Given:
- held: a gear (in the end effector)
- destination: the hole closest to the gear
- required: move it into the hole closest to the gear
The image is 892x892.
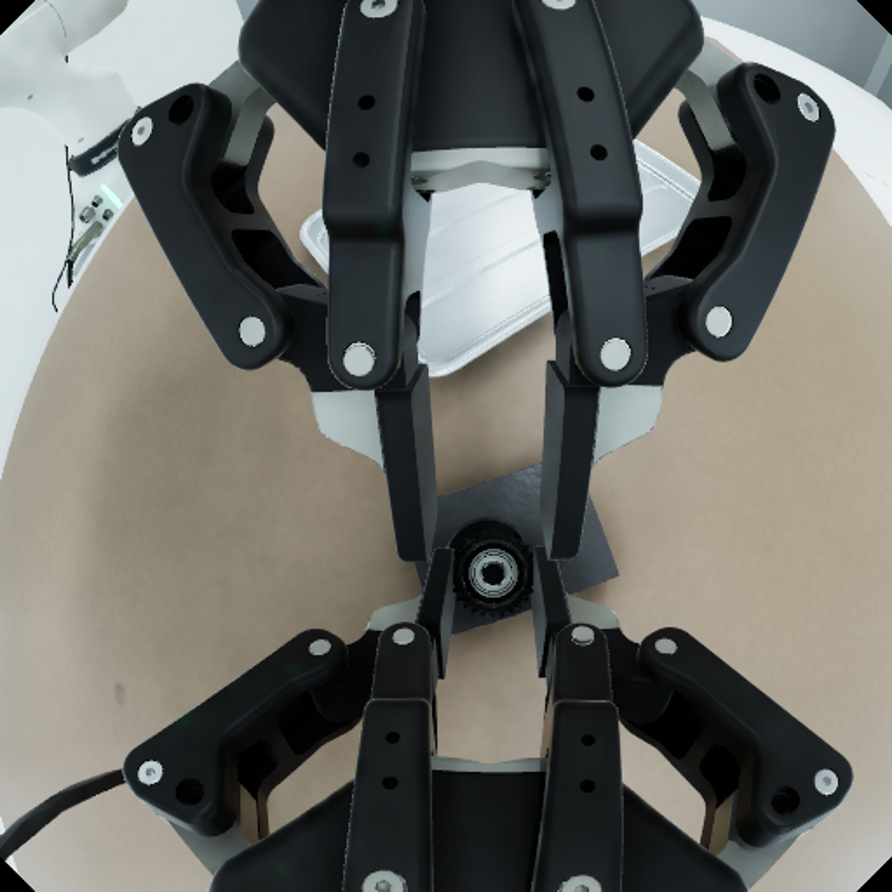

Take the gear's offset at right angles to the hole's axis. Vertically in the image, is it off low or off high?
Low
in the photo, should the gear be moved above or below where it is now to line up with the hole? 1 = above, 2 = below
1
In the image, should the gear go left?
Yes
